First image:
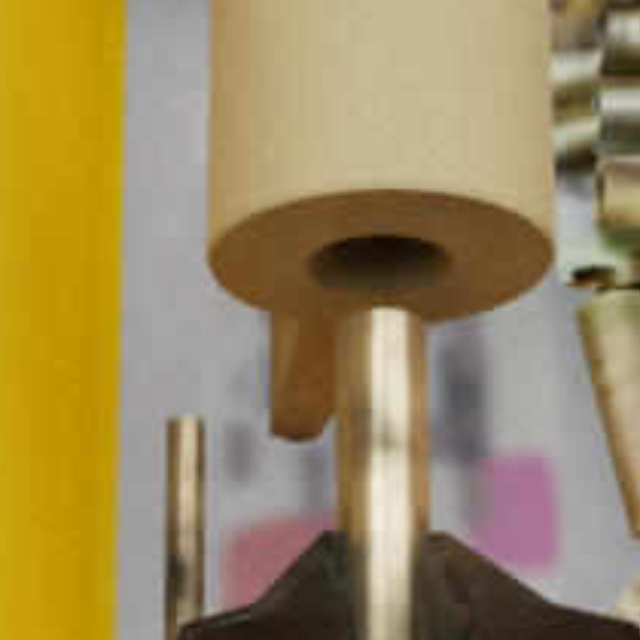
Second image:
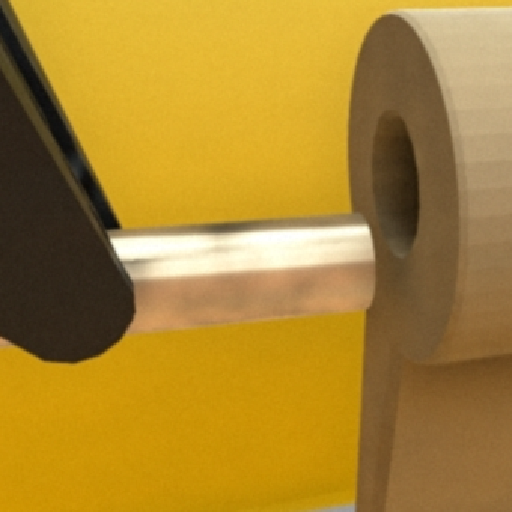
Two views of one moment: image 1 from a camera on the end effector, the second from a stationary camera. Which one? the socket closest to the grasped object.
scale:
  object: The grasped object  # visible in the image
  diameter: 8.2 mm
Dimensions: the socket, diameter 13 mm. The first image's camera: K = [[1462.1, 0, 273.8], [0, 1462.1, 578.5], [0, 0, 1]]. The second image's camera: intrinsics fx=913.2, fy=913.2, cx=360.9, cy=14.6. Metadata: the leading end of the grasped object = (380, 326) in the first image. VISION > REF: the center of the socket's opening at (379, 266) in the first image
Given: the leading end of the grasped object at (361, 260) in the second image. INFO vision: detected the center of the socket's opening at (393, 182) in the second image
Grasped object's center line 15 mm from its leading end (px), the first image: (383, 482)
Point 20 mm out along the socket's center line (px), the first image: (380, 485)
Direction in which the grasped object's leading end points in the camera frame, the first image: [0.00, -0.98, 0.21]
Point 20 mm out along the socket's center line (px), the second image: (165, 200)
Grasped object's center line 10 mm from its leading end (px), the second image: (250, 270)
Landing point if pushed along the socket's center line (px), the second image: (392, 257)
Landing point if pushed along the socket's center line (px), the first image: (380, 296)
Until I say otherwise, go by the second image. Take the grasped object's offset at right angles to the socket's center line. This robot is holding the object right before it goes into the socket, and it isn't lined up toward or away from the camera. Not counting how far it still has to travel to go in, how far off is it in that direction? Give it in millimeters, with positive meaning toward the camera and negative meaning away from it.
-2.4 mm
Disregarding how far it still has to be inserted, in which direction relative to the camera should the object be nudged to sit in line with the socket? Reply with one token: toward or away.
toward
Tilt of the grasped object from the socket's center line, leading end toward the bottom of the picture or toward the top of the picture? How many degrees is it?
1° down
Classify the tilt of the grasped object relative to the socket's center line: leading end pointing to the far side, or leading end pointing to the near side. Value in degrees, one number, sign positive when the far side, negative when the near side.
+1
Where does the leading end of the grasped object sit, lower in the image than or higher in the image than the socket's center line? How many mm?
6.5 mm lower
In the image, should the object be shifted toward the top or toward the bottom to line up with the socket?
Toward the top
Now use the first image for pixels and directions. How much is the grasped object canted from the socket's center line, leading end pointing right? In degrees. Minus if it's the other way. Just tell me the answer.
-1
